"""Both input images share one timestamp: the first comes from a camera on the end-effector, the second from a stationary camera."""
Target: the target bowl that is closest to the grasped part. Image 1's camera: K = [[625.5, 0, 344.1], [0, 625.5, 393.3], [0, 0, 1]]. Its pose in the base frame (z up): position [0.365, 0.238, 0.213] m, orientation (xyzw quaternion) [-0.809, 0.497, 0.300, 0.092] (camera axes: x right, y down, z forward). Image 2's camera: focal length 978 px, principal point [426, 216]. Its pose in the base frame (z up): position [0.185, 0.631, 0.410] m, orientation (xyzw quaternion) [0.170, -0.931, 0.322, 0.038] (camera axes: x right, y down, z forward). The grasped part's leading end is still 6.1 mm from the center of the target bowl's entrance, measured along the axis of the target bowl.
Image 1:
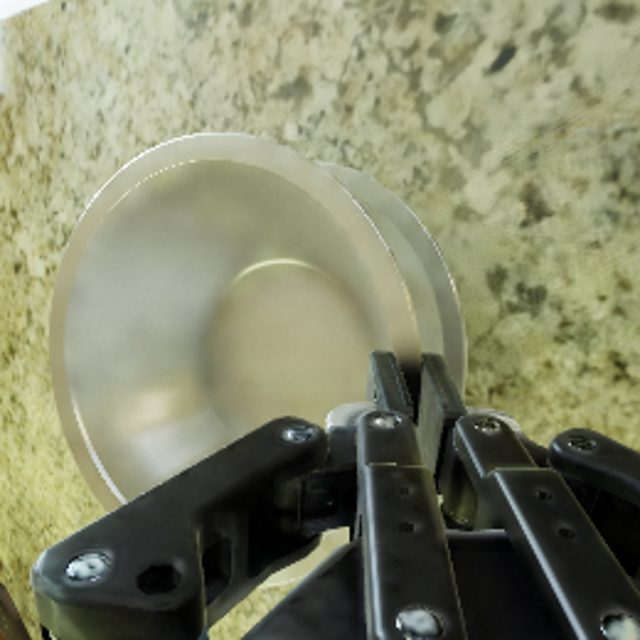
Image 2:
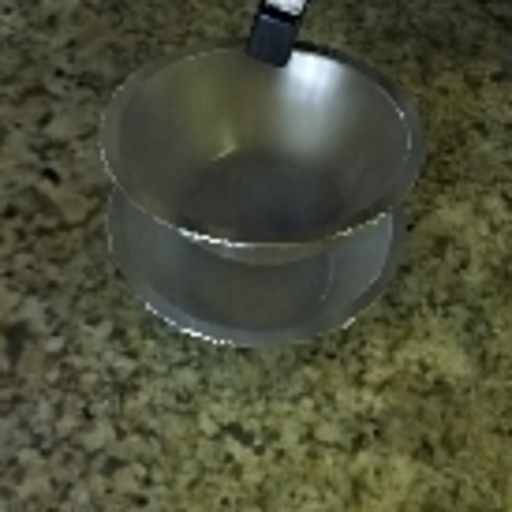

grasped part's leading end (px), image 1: [286, 358]
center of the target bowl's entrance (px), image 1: [296, 352]
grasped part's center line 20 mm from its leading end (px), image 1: [256, 363]
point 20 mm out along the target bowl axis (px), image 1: [260, 357]
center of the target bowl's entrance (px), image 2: [261, 215]
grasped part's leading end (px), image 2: [265, 207]
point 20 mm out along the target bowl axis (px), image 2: [263, 190]
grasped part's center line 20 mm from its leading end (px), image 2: [265, 176]
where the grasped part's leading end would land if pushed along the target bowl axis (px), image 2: [264, 215]
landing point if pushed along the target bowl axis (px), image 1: [297, 356]
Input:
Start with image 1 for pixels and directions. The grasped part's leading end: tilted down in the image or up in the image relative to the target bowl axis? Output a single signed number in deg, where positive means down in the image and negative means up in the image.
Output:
0.1
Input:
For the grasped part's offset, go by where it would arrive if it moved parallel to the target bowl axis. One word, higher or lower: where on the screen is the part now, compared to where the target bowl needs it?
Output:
lower
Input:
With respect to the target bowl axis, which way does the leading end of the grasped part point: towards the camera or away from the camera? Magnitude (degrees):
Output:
9.2° away
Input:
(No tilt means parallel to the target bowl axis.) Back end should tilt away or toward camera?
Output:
away
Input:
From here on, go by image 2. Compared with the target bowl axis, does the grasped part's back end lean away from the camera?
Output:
yes
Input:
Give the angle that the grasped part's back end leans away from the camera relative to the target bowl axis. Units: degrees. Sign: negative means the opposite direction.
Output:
8.9
